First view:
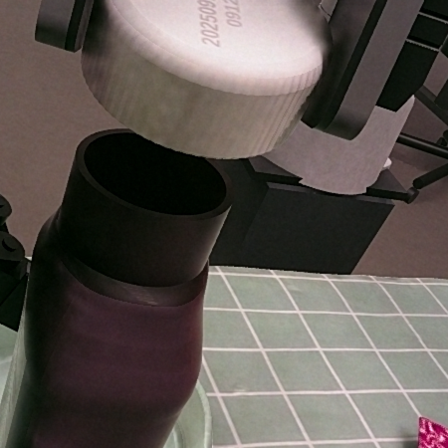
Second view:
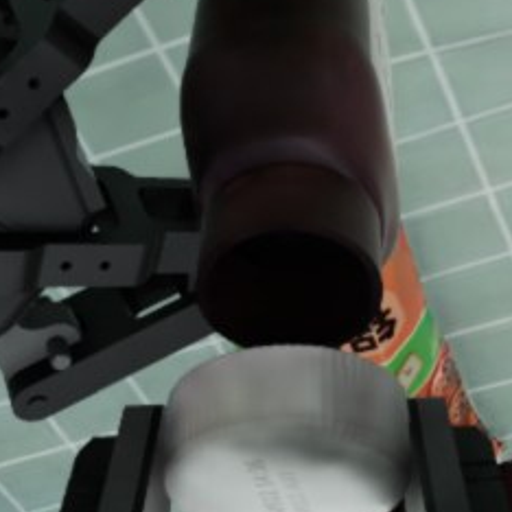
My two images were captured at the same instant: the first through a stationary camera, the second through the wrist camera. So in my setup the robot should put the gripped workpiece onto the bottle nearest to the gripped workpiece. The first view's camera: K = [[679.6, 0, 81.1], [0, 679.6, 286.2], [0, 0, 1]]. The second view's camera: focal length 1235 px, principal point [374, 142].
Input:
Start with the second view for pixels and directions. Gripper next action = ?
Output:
Swing the gripped workpiece's back end 12° to the near side, pivoting on its leading end. Move the gripped workpiece 5 mm to the near side. Then guide it straight on.
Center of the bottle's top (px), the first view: [156, 170]
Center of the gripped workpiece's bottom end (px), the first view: [190, 81]
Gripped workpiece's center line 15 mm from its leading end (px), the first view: [219, 7]
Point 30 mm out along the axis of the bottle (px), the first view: [205, 31]
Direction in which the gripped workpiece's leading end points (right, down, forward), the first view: [-0.20, 0.59, 0.78]
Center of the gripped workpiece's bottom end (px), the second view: [288, 405]
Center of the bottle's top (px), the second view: [289, 293]
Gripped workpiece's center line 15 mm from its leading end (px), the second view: [288, 487]
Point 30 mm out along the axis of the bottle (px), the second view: [286, 421]
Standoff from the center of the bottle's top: 22 mm
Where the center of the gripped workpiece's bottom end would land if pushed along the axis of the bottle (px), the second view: [290, 313]
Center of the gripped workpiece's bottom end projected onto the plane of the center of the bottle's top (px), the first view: [154, 182]
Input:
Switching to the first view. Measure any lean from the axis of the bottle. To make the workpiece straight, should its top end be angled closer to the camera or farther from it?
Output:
It should be angled farther from the camera.
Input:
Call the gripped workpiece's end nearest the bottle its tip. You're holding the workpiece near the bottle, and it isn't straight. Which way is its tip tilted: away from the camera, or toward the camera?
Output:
away
